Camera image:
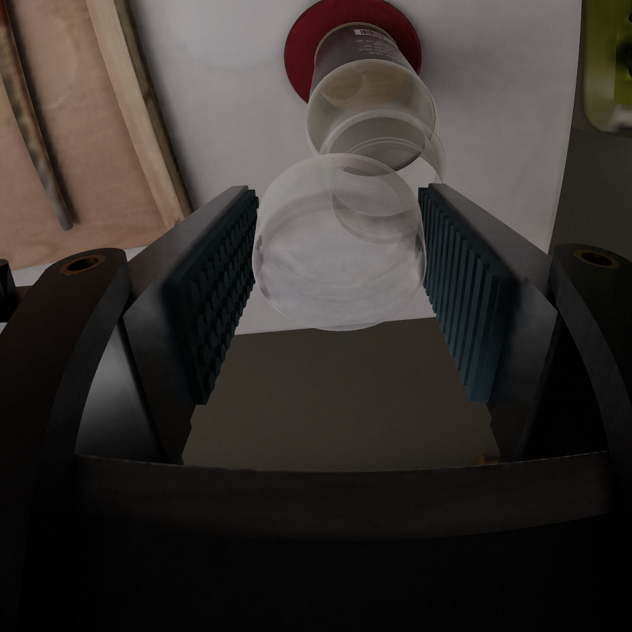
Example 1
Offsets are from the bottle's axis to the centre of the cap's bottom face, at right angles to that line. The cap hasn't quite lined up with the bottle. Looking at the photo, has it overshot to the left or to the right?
It has overshot to the left.
